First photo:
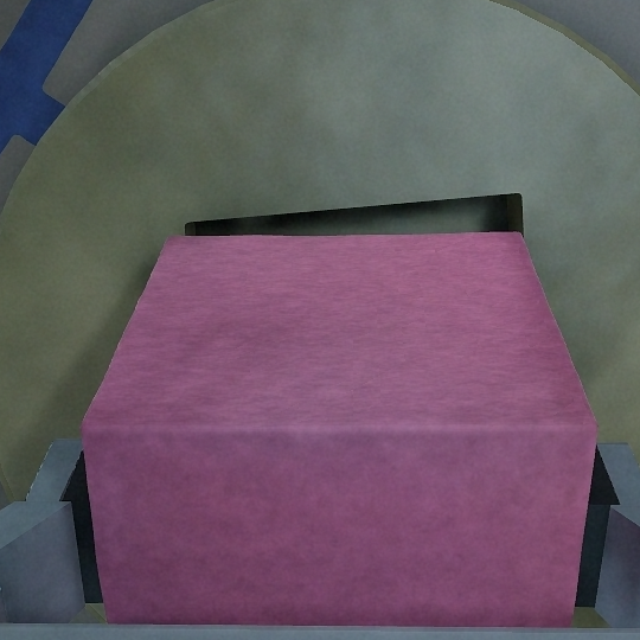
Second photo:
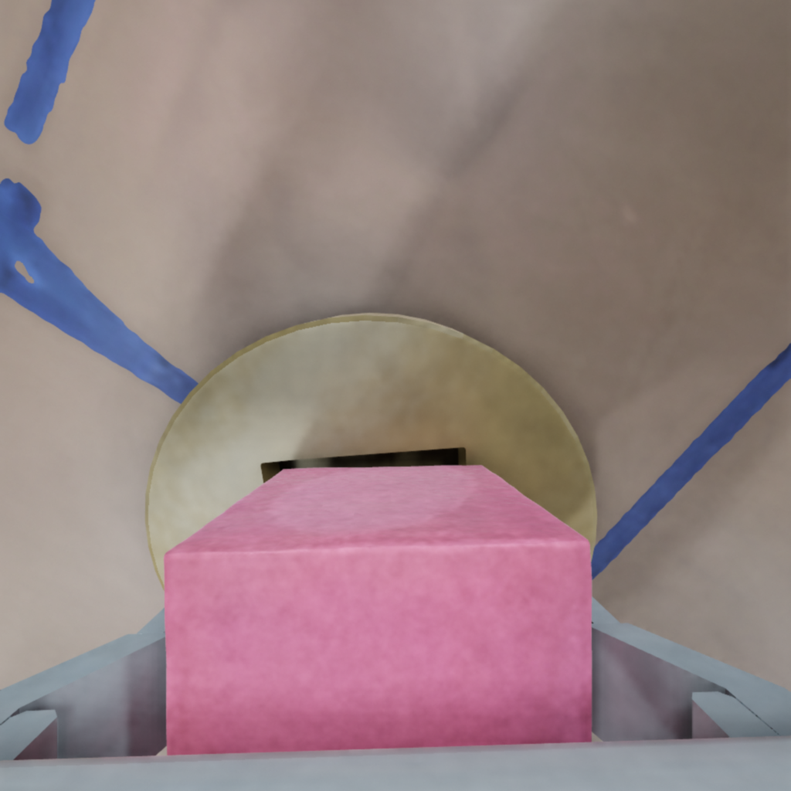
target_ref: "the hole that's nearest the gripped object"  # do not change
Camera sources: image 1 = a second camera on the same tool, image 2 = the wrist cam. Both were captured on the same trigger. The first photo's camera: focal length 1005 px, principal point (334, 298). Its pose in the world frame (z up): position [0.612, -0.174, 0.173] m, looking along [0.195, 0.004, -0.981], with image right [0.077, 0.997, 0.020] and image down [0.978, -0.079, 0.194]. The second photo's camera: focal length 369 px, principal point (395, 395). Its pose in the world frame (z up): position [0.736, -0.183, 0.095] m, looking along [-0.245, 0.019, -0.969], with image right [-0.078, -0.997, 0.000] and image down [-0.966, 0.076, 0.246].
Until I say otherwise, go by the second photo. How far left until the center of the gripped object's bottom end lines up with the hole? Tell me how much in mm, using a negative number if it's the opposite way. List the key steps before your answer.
Leading end at (383, 567), hole at (371, 545)
Gap along the axis ≈ 9.7 mm
Pushed straight in, it lands at (384, 545)
Its miss has a component of 13.3 px right
Scale that way ≈ 3.15 px/mm
Offset = 13.3 / 3.15 = 4.2 mm
=> 4.2
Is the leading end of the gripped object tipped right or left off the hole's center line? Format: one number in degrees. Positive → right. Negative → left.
0
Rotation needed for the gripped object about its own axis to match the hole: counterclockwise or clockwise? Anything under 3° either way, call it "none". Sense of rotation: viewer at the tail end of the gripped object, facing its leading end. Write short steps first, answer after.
Across its leading end, its midline runs from (282, 569) to (483, 564)
Matched to the hole, that would run from (282, 576) to (483, 557)
So it's rolled about 4° clockwise
=> Counterclockwise
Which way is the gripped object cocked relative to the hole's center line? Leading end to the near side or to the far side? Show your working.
Leading end at (383, 567)
50 mm back along its center line: (381, 713)
If it were straight, that would be at (374, 784)
The difference has a component of 58.9 px to the near side
At about 4.63 px/mm, that's 58.9 / 4.63 = 12.7 mm
Its tail end leans asin(12.7 / 50) = 15° that way, so its leading end points to the far side
=> Far side
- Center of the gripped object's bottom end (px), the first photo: (341, 386)
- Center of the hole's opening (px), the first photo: (362, 372)
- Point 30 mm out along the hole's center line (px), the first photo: (371, 424)
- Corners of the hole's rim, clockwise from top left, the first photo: (178, 220), (521, 193), (535, 515), (213, 541)
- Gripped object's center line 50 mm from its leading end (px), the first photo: (341, 583)
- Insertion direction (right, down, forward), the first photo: [-0.02, -0.19, 0.98]
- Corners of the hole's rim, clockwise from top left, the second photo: (258, 462), (465, 447), (471, 618), (289, 630)
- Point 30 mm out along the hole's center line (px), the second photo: (363, 625)
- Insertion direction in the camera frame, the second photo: [0.00, -0.25, 0.97]
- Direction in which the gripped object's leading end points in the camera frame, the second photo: [-0.02, 0.01, 1.00]
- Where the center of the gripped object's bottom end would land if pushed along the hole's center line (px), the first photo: (339, 371)
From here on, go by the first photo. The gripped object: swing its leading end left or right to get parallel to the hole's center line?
Left
